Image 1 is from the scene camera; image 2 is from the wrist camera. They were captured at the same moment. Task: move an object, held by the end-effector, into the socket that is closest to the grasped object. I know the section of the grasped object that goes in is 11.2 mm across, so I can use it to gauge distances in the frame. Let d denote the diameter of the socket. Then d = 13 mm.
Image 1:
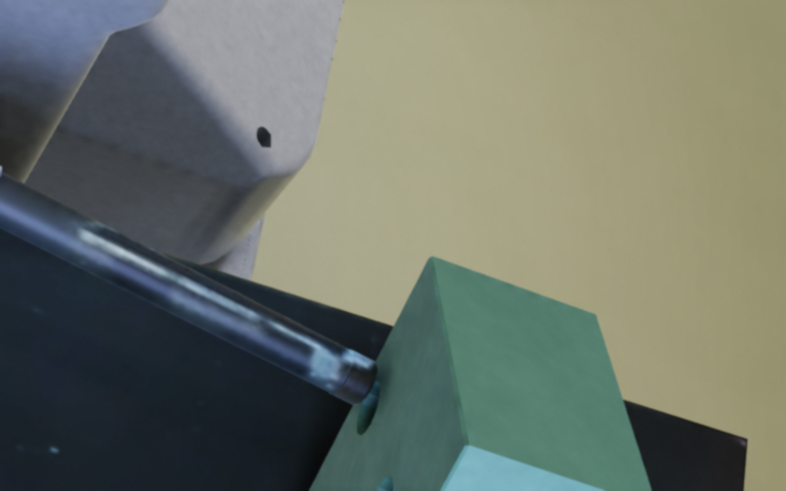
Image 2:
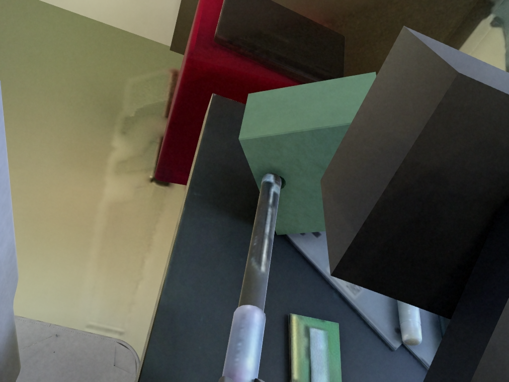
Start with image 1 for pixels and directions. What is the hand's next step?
Tilt the object's tail end 7° down in the image and 7° away from the camera, pivoting on its leading end. Shift the object 5.0 mm down in the image and 2.8 mm away from the camera. Then slide it straight in.
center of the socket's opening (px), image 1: x=368, y=408
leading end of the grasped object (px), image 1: x=365, y=383
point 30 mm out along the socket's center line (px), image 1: x=245, y=367
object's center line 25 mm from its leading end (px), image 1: x=271, y=336
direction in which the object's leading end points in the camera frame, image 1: [0.82, 0.44, 0.37]
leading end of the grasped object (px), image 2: x=271, y=180
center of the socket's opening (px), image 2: x=274, y=182
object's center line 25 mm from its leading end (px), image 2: x=267, y=207
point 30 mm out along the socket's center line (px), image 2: x=270, y=222
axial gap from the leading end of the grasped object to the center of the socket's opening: 3.4 mm
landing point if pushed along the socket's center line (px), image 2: x=272, y=175
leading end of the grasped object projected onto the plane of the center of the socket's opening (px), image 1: x=378, y=388
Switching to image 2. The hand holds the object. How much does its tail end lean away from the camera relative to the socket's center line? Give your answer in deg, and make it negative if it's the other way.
-10
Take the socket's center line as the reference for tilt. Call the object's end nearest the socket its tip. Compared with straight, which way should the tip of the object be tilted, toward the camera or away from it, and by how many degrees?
Toward the camera, 10°
